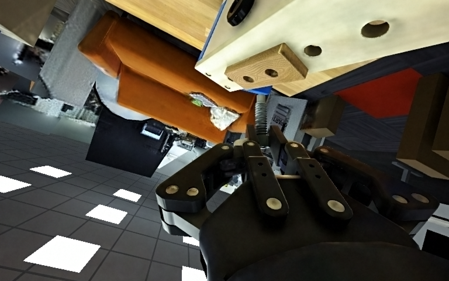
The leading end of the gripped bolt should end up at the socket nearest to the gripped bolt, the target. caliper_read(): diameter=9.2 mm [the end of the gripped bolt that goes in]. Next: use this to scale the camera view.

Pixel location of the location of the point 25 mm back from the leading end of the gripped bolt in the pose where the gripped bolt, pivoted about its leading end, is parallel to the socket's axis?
(252, 118)

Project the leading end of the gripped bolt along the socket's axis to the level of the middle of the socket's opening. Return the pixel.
(269, 73)

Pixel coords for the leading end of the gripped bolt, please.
(260, 95)

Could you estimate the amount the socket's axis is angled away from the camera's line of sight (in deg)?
60

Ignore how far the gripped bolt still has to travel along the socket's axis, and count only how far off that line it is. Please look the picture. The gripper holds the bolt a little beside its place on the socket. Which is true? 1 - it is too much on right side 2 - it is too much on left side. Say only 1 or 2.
2

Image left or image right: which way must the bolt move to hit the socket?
Image right

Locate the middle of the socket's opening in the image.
(271, 73)

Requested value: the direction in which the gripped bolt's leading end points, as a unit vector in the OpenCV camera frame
[0.03, -0.98, 0.18]

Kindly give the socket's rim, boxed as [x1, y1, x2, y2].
[264, 69, 277, 77]

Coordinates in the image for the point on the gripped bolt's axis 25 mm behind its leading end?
(261, 119)

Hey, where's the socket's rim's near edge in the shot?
(272, 69)

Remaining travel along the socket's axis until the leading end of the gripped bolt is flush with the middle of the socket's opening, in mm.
25.1 mm

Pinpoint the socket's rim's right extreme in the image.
(277, 75)

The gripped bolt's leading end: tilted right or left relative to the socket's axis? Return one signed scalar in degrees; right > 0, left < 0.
-20

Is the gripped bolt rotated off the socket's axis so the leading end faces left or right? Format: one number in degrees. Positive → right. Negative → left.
-20

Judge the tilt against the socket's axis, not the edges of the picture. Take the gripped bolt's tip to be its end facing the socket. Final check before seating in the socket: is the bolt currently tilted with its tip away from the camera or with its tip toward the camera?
It is tilted with its tip 4° away from the camera.

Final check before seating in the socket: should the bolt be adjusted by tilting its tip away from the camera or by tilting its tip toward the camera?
It should be adjusted by tilting its tip 4° toward the camera.

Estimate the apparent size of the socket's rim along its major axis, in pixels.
13

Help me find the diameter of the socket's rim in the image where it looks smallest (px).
7
